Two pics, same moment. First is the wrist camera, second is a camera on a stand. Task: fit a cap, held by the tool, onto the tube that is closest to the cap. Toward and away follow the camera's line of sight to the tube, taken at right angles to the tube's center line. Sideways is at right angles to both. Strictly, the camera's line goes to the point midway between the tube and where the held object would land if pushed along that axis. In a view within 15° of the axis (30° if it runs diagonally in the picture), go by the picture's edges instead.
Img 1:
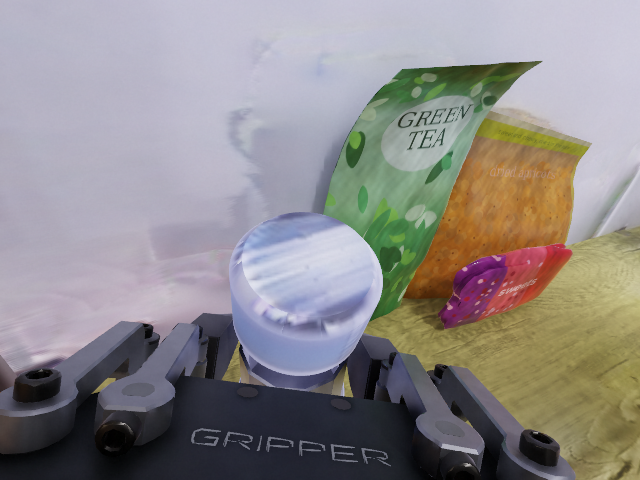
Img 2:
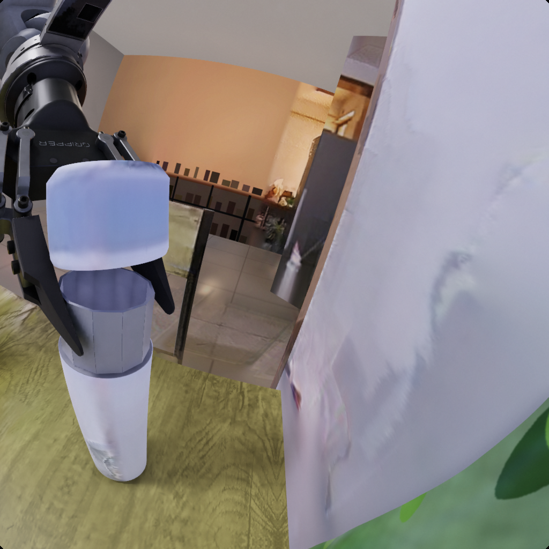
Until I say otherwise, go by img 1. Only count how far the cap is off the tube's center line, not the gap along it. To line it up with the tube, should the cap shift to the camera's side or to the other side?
the camera's side
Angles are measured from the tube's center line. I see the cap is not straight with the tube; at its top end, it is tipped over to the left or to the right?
It is tipped to the right.
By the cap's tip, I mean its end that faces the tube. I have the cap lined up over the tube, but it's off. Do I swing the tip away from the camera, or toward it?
Toward the camera.
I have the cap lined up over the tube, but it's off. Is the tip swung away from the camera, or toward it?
Away from the camera.
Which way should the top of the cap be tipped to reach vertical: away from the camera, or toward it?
away
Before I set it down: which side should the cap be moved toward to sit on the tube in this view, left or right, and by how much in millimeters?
Left, 1 millimeter
